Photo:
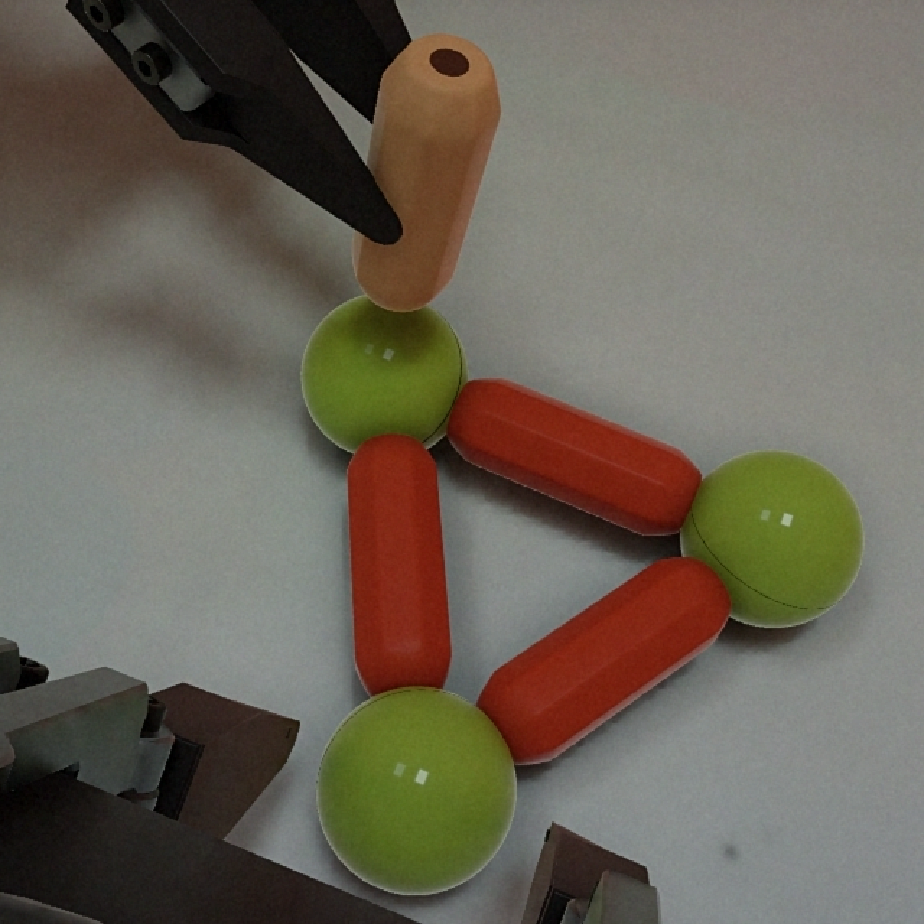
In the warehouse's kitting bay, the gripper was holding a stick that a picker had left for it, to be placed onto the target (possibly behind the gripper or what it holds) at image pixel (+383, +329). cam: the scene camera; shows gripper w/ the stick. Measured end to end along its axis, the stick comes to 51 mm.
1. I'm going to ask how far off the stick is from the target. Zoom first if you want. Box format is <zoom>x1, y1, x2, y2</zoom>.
<zoom>160, 10, 570, 420</zoom>
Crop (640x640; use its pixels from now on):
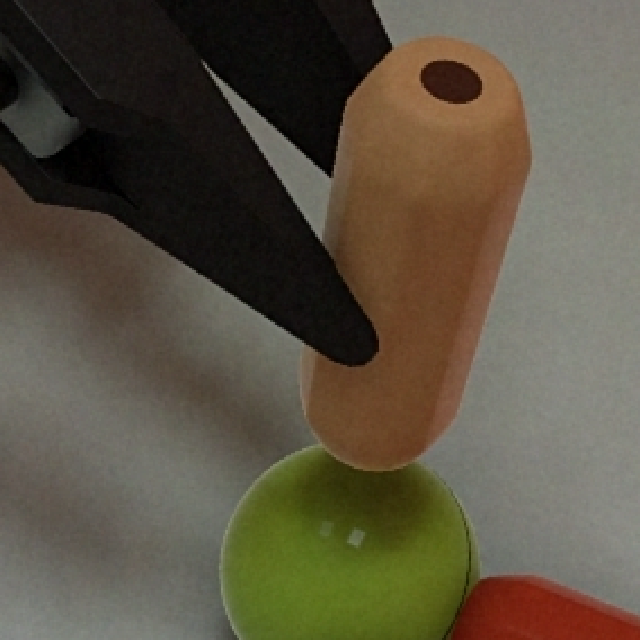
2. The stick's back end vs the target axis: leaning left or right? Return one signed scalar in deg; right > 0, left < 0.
9.2
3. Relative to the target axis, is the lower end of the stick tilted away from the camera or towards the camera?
towards
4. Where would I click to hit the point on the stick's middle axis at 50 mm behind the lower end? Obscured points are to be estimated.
(450, 85)
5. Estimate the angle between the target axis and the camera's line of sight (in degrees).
34.6 degrees
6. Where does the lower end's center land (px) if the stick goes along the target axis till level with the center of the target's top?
(369, 497)
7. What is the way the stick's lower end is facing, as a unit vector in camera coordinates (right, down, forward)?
[-0.20, 0.52, 0.83]
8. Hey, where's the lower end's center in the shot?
(369, 431)
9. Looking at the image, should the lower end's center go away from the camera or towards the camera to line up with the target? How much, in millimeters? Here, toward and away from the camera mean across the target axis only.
0 mm
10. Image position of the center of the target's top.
(348, 498)
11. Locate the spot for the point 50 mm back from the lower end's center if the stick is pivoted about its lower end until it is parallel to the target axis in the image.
(365, 103)
